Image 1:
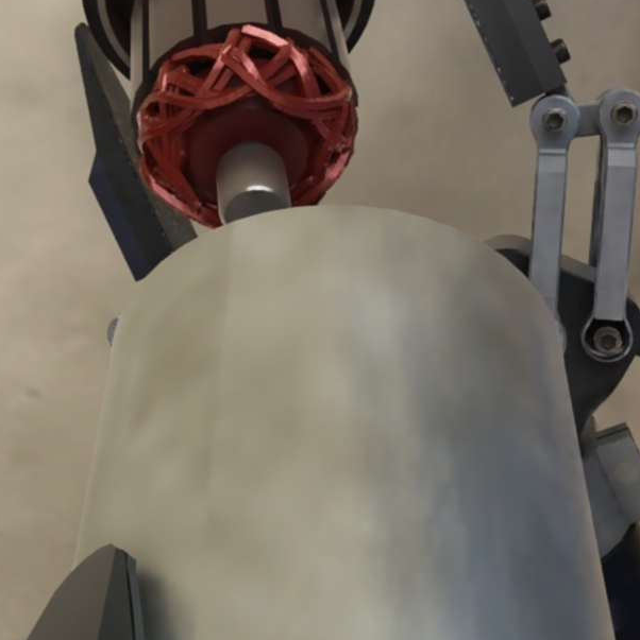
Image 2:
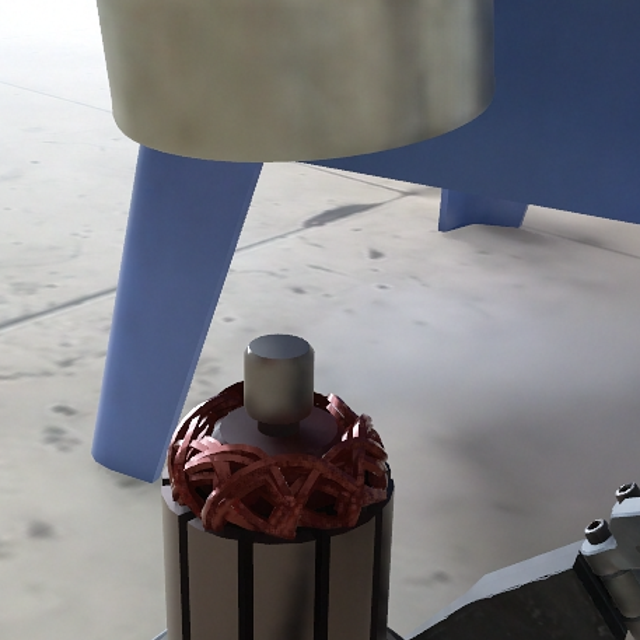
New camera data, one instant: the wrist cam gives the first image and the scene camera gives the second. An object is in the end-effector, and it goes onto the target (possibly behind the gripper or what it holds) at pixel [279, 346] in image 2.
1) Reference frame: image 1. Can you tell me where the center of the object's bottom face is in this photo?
(332,376)

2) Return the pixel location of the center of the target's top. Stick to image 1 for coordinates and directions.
(255,214)

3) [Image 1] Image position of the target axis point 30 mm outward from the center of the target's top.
(271,349)

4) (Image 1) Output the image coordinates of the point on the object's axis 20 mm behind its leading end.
(332,498)

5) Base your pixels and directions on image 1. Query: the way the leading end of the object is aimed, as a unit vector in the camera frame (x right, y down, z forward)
[0.07, -0.69, 0.72]

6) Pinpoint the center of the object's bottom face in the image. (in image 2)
(305,97)

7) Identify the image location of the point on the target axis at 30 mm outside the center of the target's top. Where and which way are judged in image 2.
(280,167)

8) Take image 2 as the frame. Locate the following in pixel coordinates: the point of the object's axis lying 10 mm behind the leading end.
(300,33)

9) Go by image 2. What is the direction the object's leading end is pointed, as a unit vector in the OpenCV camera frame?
[0.05, 0.88, 0.47]

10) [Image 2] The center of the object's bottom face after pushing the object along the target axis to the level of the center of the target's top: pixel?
(301,328)

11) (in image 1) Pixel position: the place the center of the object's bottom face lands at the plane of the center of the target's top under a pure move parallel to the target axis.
(303,193)

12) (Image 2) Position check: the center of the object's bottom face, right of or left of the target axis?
right

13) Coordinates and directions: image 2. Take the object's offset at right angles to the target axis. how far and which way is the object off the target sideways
3.7 mm right

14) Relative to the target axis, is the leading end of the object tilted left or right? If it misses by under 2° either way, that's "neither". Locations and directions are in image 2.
right

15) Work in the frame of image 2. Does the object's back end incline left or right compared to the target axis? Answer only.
left

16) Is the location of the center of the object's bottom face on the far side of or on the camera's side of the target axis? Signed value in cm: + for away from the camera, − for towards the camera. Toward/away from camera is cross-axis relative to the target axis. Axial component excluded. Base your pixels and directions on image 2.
+0.75

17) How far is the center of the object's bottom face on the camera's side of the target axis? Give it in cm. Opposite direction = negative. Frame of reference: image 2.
-0.75

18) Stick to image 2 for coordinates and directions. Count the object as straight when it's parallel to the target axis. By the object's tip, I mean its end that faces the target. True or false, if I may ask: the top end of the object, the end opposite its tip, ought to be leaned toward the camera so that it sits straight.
False

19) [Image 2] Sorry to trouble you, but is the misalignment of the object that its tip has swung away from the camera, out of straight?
Yes

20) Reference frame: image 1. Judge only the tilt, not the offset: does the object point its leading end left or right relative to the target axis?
right

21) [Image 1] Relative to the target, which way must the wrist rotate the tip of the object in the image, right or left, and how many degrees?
Left, 7 degrees
